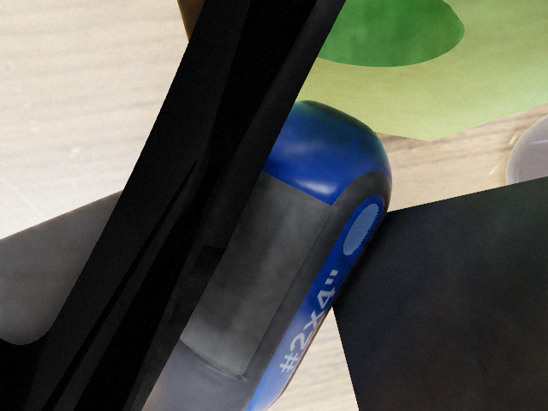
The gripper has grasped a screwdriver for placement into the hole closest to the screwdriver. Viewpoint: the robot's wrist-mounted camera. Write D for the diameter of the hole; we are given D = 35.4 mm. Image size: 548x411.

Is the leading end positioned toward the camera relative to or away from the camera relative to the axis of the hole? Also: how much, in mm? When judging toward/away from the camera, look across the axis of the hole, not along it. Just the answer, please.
1.9 mm away
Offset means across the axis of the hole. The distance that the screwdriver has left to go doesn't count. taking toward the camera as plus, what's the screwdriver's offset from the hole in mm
-1.9 mm
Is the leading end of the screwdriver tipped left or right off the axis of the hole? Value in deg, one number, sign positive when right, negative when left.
19.3
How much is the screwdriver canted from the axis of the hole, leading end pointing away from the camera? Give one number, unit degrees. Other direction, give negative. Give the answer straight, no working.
-7.6
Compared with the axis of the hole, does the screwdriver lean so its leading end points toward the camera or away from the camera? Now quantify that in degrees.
7.6° toward
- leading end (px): (343, 113)
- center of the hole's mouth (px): (365, 33)
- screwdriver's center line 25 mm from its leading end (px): (287, 220)
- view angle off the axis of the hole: 66.0°
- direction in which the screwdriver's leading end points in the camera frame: [0.45, -0.88, -0.18]
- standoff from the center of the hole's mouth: 15.6 mm
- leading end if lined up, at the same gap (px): (352, 111)
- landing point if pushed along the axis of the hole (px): (355, 36)
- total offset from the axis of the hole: 2.6 mm
